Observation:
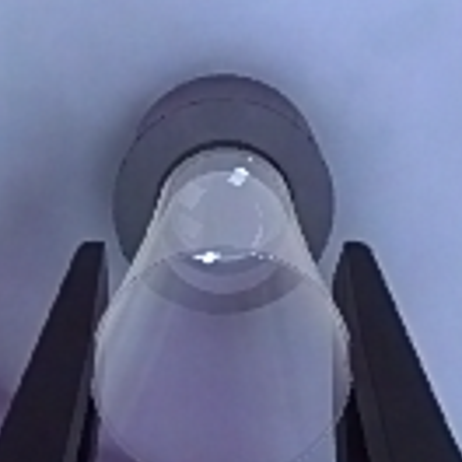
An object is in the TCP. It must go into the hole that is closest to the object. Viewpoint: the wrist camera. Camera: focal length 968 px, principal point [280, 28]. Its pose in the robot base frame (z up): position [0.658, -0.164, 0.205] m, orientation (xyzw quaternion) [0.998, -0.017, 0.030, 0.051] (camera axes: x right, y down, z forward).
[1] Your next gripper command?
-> Swing the object's rear end 5.4° toward the camera, pivoting on its leading end. Then guide it straight in.
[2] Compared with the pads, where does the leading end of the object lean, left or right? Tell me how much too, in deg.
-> 2.0° right
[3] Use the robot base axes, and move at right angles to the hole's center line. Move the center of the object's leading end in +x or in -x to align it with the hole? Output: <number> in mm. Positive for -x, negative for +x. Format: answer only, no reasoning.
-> 0.2
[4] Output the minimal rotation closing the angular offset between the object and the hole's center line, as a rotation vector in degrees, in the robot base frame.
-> [-5, 1, 0]
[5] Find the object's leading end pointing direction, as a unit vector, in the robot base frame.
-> [0.02, 0.09, -1.00]
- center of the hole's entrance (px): [224, 208]
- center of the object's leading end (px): [225, 208]
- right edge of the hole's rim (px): [293, 206]
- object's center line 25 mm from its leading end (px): [223, 268]
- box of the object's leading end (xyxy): [159, 145, 290, 269]
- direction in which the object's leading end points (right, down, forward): [-0.04, -0.19, 0.98]
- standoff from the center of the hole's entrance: 1.4 mm
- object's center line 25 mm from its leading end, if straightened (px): [226, 254]
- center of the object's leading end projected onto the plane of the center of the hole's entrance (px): [225, 206]
